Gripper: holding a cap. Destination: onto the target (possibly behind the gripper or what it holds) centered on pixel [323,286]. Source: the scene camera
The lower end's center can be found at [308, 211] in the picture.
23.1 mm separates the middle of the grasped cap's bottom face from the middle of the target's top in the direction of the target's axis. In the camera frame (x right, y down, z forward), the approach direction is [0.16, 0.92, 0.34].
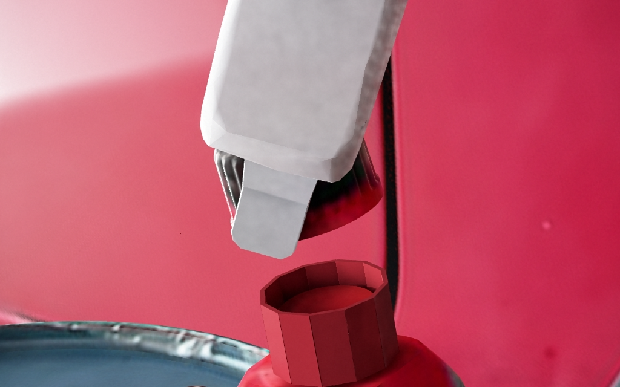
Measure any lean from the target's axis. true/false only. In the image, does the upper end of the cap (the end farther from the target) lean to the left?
true
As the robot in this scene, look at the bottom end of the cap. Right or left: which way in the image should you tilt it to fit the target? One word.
left
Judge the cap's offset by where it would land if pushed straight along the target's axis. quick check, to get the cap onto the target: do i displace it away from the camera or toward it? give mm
toward the camera, 2 mm
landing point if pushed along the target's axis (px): [321, 284]
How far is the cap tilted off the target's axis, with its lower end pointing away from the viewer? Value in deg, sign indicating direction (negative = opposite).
-2
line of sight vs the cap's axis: 72°
